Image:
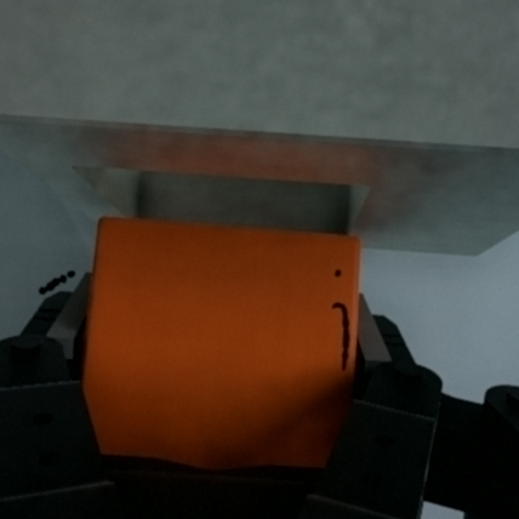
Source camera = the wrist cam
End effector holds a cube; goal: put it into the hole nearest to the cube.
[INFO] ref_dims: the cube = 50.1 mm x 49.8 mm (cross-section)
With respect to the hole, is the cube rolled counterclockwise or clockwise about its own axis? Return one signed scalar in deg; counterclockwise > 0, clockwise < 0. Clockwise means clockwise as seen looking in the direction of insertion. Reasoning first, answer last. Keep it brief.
Across its leading end, its midline runs from (116, 227) to (340, 244)
Matched to the hole, that would run from (118, 228) to (342, 244)
So it's rolled about 6° clockwise
Answer: -6
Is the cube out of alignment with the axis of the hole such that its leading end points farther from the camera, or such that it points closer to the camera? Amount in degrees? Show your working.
If it were straight, the cube would be seen about 80° from end-on
It's seen about 85° from end-on
Its tail end leans 85 - 80 = 5° farther from the camera, so its leading end points closer to the camera
Answer: 5° closer
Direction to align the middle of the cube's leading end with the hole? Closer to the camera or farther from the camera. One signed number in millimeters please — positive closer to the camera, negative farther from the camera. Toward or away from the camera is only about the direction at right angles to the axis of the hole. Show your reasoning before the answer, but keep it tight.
Leading end at (229, 236), hole at (230, 208)
Gap along the axis ≈ 2.8 mm
Pushed straight in, it lands at (230, 223)
Its miss has a component of 15.0 px farther from the camera
Scale that way ≈ 0.94 px/mm
Offset = 15.0 / 0.94 = 16.0 mm
Answer: 16.0
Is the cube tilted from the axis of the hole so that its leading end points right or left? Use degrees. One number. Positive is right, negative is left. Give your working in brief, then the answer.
Leading end at (229, 236)
30 mm back along its center line: (218, 375)
If it were straight, that would be at (216, 376)
The difference has a component of 1.6 px right
At about 4.71 px/mm, that's 1.6 / 4.71 = 0.3 mm
Its tail end leans asin(0.3 / 30) = 1° that way, so its leading end points left
Answer: -1
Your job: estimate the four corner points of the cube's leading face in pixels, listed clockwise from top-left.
(97, 214), (362, 235), (324, 251), (130, 236)
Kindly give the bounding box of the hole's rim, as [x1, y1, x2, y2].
[69, 165, 370, 239]
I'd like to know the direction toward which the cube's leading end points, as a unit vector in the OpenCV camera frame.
[0.07, -0.98, 0.16]
